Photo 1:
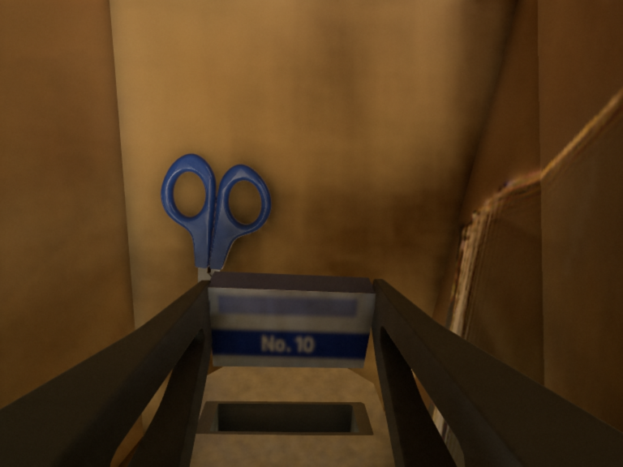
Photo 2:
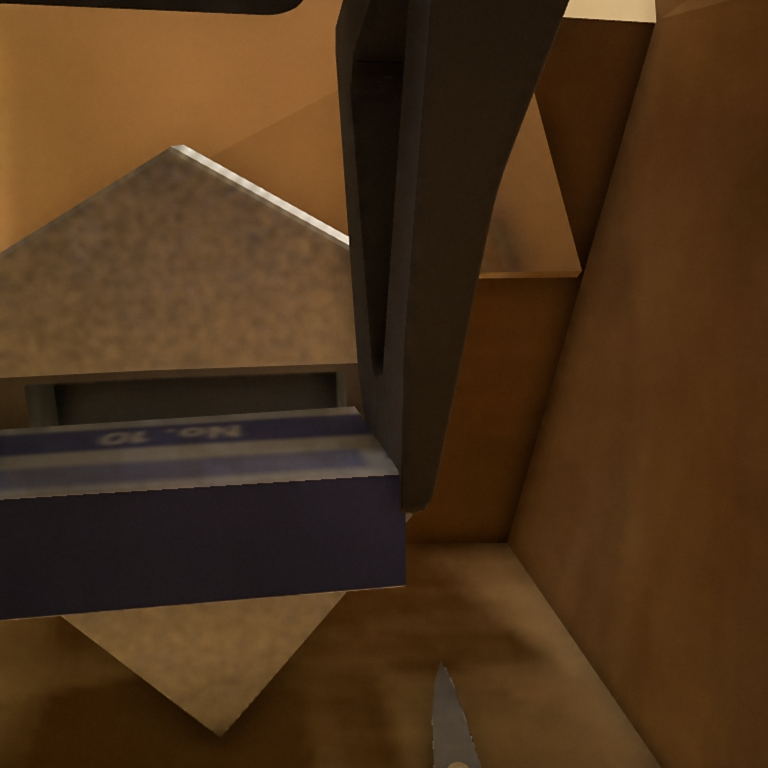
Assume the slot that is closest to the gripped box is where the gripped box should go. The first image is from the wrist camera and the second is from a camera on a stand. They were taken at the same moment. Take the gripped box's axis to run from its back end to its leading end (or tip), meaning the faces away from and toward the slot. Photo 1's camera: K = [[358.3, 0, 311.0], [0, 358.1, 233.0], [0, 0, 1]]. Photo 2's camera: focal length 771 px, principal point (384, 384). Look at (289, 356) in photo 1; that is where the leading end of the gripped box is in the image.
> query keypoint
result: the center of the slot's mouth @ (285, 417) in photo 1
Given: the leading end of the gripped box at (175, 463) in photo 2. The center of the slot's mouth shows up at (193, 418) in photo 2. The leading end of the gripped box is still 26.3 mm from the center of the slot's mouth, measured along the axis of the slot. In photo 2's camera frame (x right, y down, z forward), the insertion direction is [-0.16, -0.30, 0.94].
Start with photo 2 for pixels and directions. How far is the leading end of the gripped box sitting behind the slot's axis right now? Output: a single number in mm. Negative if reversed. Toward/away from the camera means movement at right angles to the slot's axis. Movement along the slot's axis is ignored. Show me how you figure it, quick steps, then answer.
Photo 2: leading end at (175, 463), slot at (193, 418)
Photo 1: leading end at (289, 356), slot at (285, 417)
Let g be the gap along the axis, d the offset away from photo 2's camera, and s the offset to the right in photo 2
s ≈ -1.2 mm
In photo 2 it looks 6.4 mm out along the axis: 0.35 g + 0.94 d + 0.01 s = 6.4
In photo 1 it looks 18.5 mm out along the axis: 0.78 g + 0.61 d + 0.15 s = 18.5
Solving: g = 26.3 mm, d = -3.0 mm
Answer: -3.0
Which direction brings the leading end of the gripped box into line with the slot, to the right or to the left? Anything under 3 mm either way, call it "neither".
neither
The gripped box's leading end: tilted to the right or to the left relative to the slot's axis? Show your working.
Leading end at (175, 463)
20 mm back along its center line: (156, 524)
If it were straight, that would be at (159, 537)
The difference has a component of 5.0 px to the left
At about 9.52 px/mm, that's 5.0 / 9.52 = 0.5 mm
Its back end leans asin(0.5 / 20) = 1° that way, so its leading end points to the right
Answer: Right
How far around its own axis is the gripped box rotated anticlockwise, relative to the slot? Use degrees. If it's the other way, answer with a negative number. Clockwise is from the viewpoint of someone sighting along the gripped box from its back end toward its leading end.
0
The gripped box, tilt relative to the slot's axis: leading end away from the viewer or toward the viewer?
Away
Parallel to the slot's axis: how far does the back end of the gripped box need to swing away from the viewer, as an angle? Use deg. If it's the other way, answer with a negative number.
4
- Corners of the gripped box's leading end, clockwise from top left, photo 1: (220, 343), (356, 346), (364, 369), (212, 367)
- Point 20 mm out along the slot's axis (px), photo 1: (287, 367)
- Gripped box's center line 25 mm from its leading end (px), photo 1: (293, 288)
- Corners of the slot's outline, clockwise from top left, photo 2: (23, 384), (346, 368), (347, 448), (36, 469)
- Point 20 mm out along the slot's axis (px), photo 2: (184, 466)
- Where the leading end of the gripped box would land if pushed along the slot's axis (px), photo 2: (189, 400)
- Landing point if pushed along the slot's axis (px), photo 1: (286, 423)
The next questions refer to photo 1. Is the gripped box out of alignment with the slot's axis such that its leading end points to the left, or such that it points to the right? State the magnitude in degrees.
0 degrees
